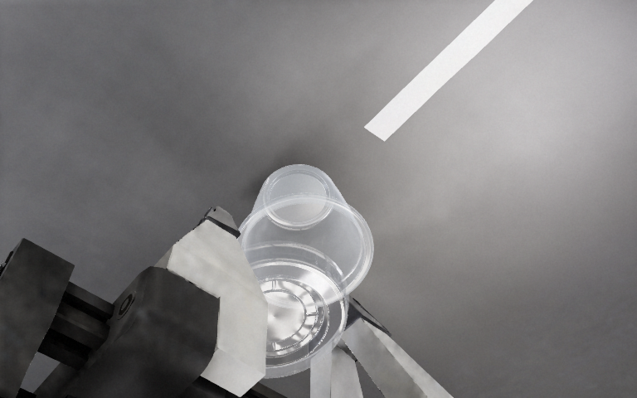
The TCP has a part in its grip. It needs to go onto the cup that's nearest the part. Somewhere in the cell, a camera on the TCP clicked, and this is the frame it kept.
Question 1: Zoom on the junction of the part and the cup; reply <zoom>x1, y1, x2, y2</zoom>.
<zoom>150, 8, 540, 398</zoom>
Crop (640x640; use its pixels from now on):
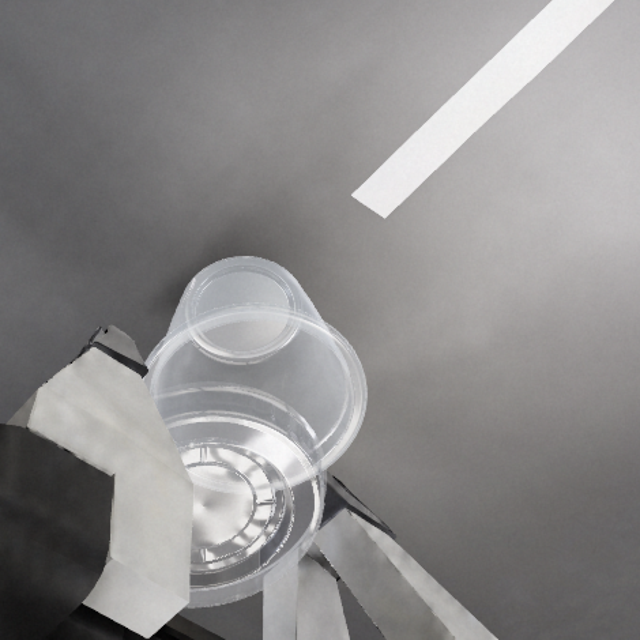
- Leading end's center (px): (201, 491)
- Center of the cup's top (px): (252, 407)
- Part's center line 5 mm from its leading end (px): (203, 508)
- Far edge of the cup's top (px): (256, 497)
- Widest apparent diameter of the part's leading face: 259 px
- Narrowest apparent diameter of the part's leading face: 206 px
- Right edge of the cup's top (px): (369, 399)
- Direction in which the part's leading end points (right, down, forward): [-0.16, -0.45, 0.88]
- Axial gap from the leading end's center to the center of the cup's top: 9.8 mm
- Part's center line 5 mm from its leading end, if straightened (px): (201, 509)
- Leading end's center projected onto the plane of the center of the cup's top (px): (200, 457)

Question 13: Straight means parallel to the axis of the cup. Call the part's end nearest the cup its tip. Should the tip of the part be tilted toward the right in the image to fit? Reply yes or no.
yes

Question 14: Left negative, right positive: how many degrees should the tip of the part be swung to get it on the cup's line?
5°

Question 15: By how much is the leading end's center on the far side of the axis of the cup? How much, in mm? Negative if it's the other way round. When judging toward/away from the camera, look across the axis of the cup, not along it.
11.1

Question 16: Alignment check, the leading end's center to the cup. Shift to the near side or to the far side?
Near side

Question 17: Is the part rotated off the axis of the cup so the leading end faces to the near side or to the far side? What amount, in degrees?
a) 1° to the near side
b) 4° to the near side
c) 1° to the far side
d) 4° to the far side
d

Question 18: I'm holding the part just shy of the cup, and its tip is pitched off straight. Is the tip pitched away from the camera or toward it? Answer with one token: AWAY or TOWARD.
AWAY
